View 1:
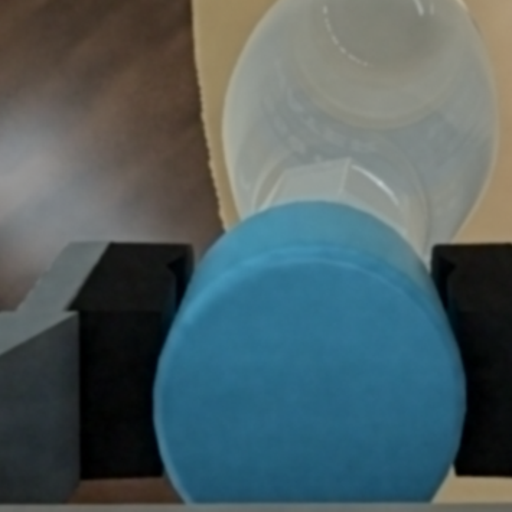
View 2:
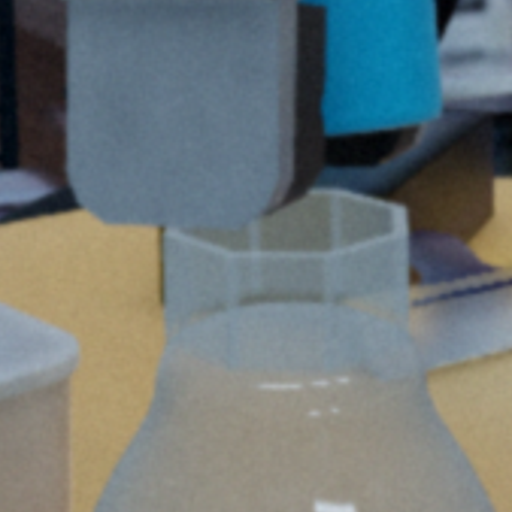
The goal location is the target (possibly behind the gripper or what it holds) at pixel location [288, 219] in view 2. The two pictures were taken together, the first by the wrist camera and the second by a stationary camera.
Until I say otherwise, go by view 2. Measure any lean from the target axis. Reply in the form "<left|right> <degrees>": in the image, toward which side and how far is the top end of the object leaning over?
left 3

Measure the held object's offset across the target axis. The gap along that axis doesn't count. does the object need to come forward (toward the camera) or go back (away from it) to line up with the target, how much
back, 0.9 mm

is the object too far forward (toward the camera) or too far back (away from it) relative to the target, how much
too far forward, 0.9 mm

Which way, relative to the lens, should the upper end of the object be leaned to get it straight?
Toward the lens

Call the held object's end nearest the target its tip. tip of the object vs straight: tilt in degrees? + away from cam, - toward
-9°
